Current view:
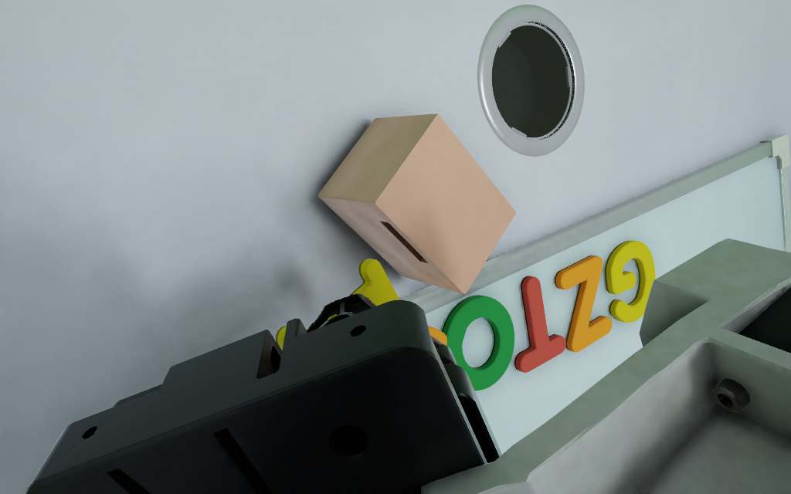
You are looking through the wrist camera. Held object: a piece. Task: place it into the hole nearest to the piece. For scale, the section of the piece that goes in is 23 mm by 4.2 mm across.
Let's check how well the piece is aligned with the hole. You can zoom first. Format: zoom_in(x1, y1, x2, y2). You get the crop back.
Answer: zoom_in(350, 230, 480, 360)
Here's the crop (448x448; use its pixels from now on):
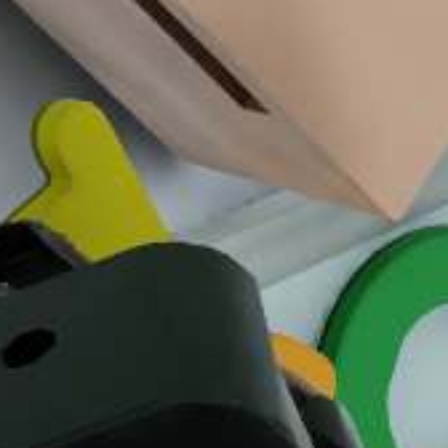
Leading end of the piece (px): (132, 180)
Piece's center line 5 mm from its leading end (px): (100, 210)
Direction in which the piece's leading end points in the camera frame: [0.63, -0.56, 0.54]
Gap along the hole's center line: 14.9 mm
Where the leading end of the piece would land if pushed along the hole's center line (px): (212, 60)
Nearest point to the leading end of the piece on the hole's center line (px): (109, 163)
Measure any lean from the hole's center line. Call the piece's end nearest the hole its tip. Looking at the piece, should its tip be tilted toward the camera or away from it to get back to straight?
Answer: toward
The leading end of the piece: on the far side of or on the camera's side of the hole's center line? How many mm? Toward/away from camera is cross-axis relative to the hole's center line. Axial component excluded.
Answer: Far side, 0.4 mm
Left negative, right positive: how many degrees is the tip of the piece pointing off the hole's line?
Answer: 12°
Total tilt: 22 deg
